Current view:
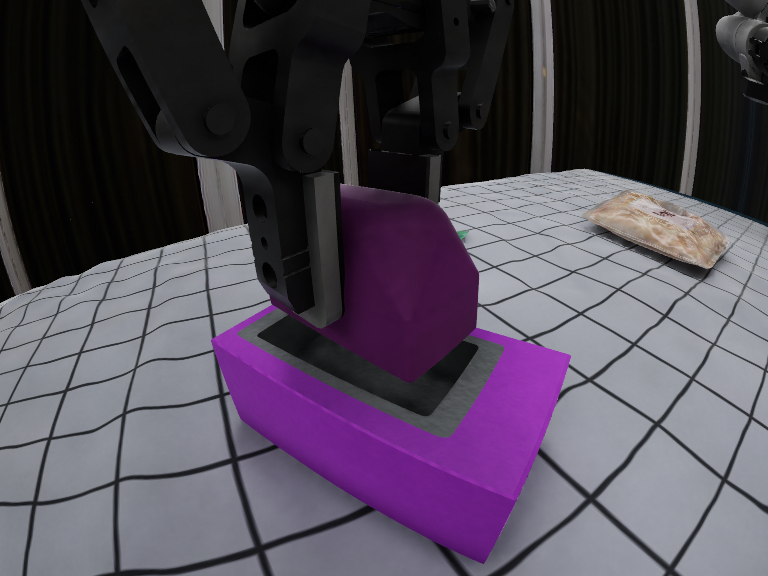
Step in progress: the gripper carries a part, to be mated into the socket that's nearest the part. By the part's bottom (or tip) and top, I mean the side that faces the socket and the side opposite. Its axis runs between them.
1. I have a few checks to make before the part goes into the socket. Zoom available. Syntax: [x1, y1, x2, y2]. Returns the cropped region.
[130, 70, 520, 460]
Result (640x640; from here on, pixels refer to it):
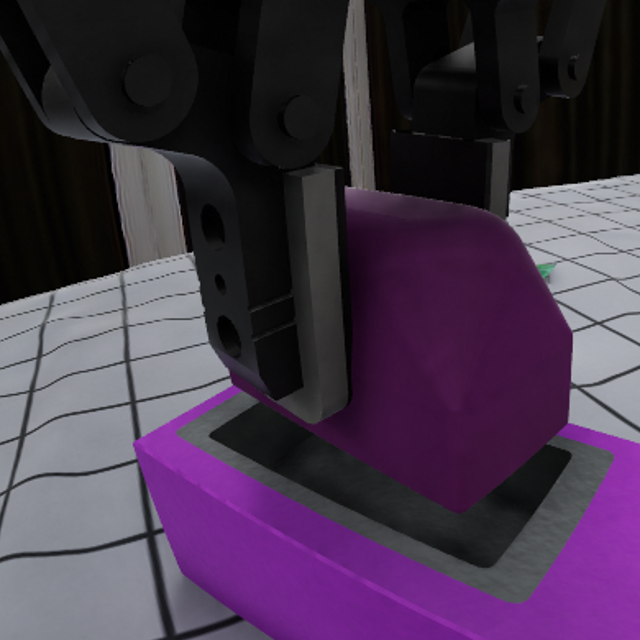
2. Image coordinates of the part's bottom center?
(384, 403)
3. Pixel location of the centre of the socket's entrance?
(379, 446)
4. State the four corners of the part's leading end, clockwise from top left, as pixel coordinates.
(228, 384), (340, 335), (574, 423), (460, 518)
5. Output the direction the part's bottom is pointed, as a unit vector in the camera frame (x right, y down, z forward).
[0.05, 0.90, 0.44]
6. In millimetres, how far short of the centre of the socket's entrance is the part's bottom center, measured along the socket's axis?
6.8 mm
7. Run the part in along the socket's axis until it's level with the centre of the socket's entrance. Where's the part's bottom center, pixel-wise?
(386, 433)
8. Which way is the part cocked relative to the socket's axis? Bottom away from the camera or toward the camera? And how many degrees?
1 deg toward
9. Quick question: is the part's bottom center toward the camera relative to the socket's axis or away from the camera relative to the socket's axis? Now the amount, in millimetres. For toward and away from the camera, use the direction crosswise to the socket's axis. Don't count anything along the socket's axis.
4.2 mm away
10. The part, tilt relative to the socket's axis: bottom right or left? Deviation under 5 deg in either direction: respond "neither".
neither
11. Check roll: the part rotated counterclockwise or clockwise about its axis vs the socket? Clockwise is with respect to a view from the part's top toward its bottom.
clockwise
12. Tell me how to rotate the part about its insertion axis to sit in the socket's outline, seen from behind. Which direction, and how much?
Counterclockwise, 8 degrees
